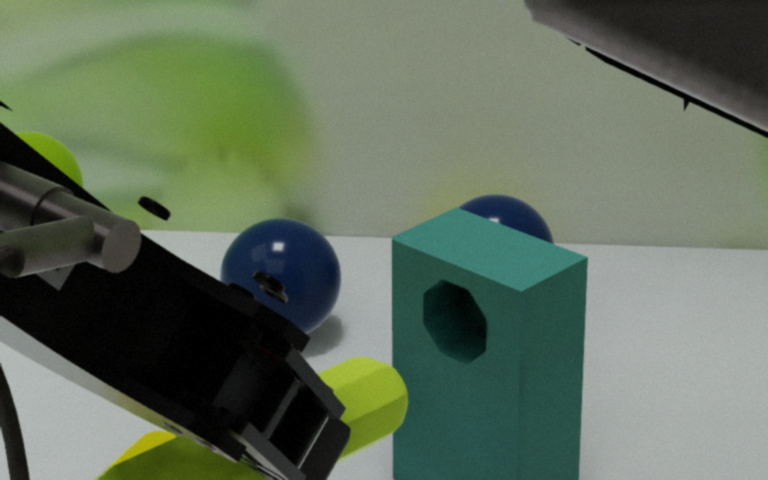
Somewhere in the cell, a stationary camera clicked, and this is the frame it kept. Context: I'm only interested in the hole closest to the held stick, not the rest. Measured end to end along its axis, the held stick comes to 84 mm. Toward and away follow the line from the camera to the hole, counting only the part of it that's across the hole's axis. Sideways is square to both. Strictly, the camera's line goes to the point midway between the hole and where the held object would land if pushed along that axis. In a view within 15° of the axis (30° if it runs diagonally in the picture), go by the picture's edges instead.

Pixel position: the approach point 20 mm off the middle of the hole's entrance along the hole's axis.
(395, 352)
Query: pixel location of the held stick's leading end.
(385, 390)
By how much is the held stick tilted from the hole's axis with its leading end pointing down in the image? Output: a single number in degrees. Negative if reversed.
1.9
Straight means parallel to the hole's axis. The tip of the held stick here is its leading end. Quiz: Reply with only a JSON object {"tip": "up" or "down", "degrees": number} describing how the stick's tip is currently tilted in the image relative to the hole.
{"tip": "down", "degrees": 1.9}
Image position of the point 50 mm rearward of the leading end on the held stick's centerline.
(225, 467)
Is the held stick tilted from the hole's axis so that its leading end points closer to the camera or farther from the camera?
farther
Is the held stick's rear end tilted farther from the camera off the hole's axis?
no
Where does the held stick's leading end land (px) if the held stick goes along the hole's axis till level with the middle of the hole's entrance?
(469, 346)
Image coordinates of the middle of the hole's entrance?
(454, 322)
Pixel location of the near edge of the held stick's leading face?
(406, 379)
